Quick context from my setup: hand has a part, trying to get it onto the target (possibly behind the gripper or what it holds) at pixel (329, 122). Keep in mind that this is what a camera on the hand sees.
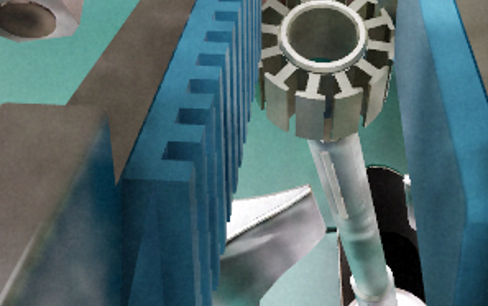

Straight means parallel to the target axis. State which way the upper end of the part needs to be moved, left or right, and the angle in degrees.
Left, 10 degrees
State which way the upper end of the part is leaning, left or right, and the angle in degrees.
Right, 10 degrees
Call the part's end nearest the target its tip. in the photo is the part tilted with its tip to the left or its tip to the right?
left
